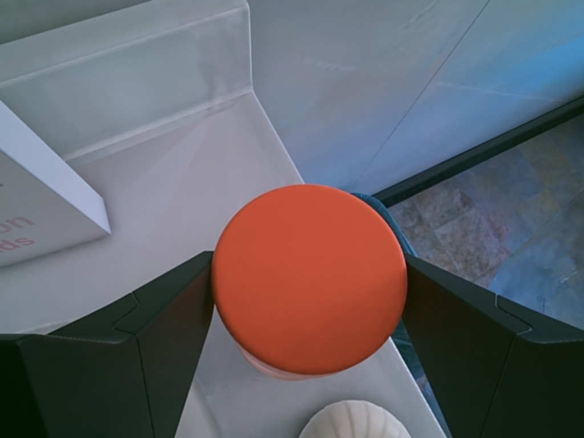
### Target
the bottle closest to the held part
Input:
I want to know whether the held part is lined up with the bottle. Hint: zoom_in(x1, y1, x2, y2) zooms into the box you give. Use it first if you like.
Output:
zoom_in(170, 158, 450, 438)
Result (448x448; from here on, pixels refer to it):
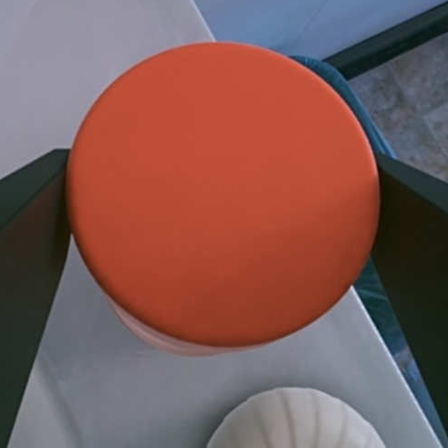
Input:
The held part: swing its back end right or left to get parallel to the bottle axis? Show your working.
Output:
Leading end at (216, 201)
10 mm back along its center line: (220, 186)
If it were straight, that would be at (224, 196)
The difference has a component of 3.5 px left
At about 5.31 px/mm, that's 3.5 / 5.31 = 0.7 mm
Its back end leans asin(0.7 / 10) = 4° that way, so its leading end points right
So: right
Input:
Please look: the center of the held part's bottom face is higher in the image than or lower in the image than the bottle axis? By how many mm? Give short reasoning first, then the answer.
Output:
Leading end at (216, 201), bottle at (198, 252)
Gap along the axis ≈ 31.5 mm
Pushed straight on, it lands at (199, 213)
Its miss has a component of 38.6 px up in the image
Scale that way ≈ 4.04 px/mm
Offset = 38.6 / 4.04 = 9.6 mm
So: 9.6 mm higher
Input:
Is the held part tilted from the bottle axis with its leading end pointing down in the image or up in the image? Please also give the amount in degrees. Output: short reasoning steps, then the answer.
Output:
Leading end at (216, 201)
10 mm back along its center line: (220, 186)
If it were straight, that would be at (224, 196)
The difference has a component of 9.4 px up in the image
At about 5.41 px/mm, that's 9.4 / 5.41 = 1.7 mm
Its back end leans asin(1.7 / 10) = 10° that way, so its leading end points down in the image
So: 10° down
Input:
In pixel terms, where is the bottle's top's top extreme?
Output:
(198, 156)
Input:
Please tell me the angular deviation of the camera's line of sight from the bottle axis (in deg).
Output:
6
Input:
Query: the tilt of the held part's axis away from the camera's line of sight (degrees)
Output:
16
